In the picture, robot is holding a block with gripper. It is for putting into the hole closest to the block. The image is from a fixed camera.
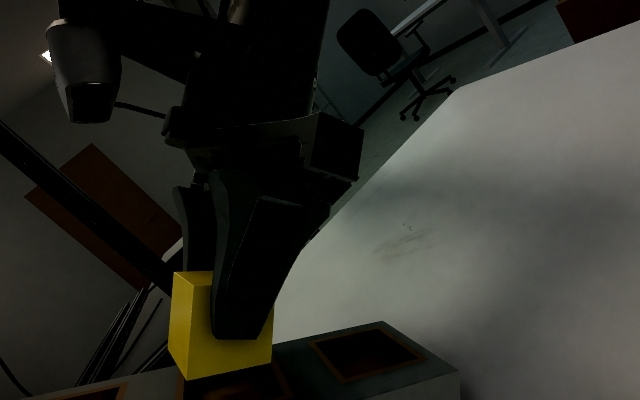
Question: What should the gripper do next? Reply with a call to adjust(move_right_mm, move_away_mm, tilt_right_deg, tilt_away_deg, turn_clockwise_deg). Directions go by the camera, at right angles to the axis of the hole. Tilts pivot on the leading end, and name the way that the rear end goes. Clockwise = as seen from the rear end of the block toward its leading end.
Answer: adjust(5.5, -3.4, -8, -3, 14)

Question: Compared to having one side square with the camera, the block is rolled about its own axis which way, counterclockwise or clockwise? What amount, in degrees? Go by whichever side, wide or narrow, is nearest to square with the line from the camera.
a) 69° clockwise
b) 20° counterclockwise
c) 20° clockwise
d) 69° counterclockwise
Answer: b

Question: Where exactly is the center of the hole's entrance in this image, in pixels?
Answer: [230, 382]

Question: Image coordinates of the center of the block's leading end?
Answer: [217, 355]

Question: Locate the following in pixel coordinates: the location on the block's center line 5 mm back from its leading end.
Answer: [218, 345]

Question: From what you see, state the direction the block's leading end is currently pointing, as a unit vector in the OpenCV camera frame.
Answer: [-0.06, 1.00, -0.06]

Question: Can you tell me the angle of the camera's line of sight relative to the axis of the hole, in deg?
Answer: 62

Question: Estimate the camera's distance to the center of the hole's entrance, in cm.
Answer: 19.9 cm

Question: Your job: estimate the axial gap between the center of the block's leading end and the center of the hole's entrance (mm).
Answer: 13.2

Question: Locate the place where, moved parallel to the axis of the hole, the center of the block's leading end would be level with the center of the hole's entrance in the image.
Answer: [219, 381]
